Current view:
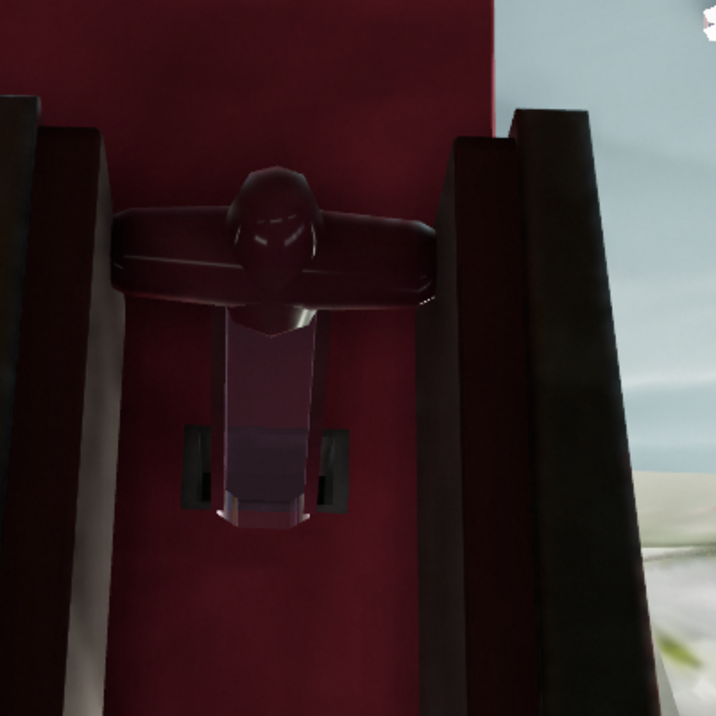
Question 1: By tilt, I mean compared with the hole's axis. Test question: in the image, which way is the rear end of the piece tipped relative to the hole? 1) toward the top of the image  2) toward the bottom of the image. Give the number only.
1

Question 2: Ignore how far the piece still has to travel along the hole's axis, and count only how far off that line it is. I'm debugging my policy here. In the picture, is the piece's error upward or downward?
Downward

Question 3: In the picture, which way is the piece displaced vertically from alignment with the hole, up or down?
Down

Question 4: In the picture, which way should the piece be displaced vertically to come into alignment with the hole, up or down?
Up

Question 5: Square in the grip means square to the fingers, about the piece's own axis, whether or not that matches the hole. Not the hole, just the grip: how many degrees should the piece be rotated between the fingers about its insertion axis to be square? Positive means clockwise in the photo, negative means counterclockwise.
-2°

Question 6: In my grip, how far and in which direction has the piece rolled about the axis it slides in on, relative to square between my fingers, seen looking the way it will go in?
2° clockwise

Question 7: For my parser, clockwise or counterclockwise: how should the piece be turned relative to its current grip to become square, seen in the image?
counterclockwise
